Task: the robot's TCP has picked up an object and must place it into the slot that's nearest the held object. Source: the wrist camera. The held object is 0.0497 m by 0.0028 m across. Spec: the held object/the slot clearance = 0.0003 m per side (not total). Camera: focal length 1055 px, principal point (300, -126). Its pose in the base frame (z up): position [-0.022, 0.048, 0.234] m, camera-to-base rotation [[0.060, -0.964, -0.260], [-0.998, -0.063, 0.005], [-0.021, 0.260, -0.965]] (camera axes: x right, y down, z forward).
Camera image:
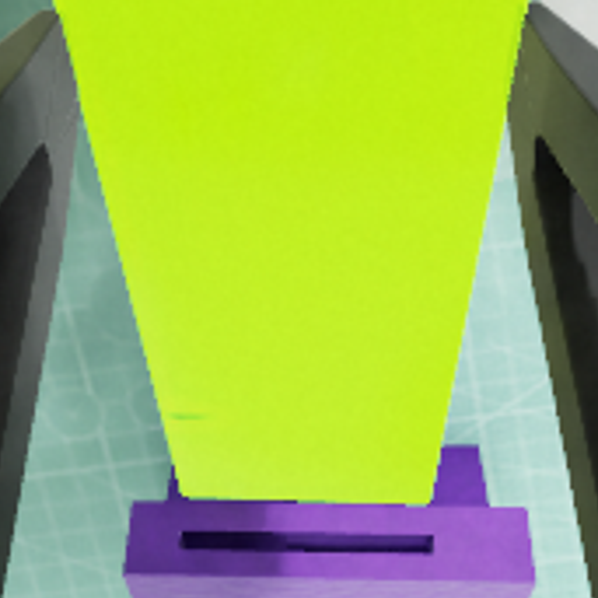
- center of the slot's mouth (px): (306, 542)
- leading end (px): (305, 493)
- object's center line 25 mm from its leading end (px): (304, 446)
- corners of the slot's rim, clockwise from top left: (181, 530), (433, 534), (434, 554), (179, 549)
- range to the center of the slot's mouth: 24.7 cm
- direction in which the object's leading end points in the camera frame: [0.01, 0.74, 0.67]
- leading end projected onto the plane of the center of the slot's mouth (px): (305, 500)
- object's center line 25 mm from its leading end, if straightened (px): (304, 444)

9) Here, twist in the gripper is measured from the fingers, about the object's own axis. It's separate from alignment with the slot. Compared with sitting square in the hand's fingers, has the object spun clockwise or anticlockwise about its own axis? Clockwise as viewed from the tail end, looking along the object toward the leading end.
clockwise

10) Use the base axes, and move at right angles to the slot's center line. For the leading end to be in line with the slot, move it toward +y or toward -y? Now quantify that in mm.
0.5 mm -y

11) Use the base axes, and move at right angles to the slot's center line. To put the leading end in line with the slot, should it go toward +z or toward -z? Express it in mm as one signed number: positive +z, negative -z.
6.7

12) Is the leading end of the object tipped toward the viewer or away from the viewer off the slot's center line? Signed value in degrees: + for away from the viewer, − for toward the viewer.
1

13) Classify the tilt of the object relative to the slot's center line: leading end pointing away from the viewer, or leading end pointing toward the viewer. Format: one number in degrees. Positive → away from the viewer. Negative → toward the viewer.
1

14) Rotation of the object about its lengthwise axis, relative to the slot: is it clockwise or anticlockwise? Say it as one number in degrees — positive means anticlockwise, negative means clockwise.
-1

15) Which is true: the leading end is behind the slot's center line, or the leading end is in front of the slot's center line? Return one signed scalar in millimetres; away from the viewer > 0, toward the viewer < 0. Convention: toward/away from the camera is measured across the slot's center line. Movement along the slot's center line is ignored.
7.4

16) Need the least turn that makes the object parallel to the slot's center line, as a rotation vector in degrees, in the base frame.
[0, 1, 0]

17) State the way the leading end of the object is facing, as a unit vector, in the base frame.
[-0.89, -0.06, -0.45]

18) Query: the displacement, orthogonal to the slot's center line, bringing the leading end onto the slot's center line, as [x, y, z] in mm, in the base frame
[-3.3, -0.5, 6.7]
